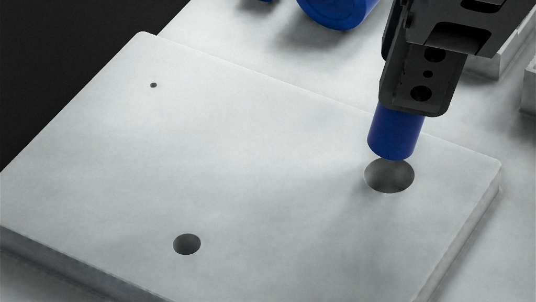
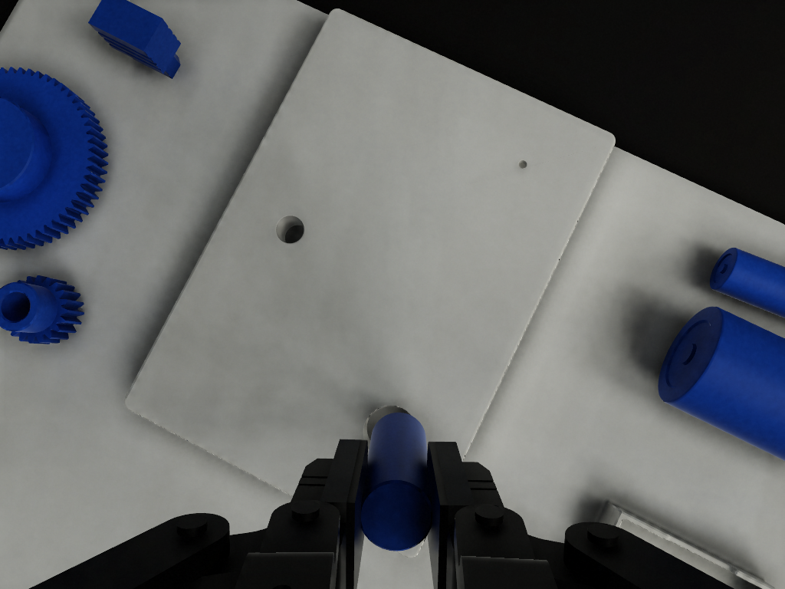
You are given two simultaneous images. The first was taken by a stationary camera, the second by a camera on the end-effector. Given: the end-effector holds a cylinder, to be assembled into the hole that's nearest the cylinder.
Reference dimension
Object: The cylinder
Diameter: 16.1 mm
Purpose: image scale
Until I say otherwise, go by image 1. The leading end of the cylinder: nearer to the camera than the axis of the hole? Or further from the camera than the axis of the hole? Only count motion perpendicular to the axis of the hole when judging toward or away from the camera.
further
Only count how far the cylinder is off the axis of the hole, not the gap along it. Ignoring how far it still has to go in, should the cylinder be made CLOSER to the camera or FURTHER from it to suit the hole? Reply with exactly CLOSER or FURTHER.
CLOSER
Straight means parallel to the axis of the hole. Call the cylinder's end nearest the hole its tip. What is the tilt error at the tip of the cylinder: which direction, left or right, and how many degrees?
Left, 12°
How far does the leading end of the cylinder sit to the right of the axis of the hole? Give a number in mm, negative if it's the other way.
0
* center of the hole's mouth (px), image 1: [389, 174]
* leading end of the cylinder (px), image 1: [390, 144]
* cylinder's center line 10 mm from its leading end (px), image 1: [397, 122]
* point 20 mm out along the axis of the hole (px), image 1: [389, 132]
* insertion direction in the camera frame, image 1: [0.05, 0.71, 0.71]
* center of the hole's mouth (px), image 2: [390, 432]
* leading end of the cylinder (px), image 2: [398, 438]
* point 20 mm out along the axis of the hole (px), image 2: [387, 441]
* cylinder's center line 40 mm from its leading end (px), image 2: [396, 498]
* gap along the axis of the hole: 12 mm
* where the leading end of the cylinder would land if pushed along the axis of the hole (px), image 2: [399, 433]
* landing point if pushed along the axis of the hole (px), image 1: [389, 168]
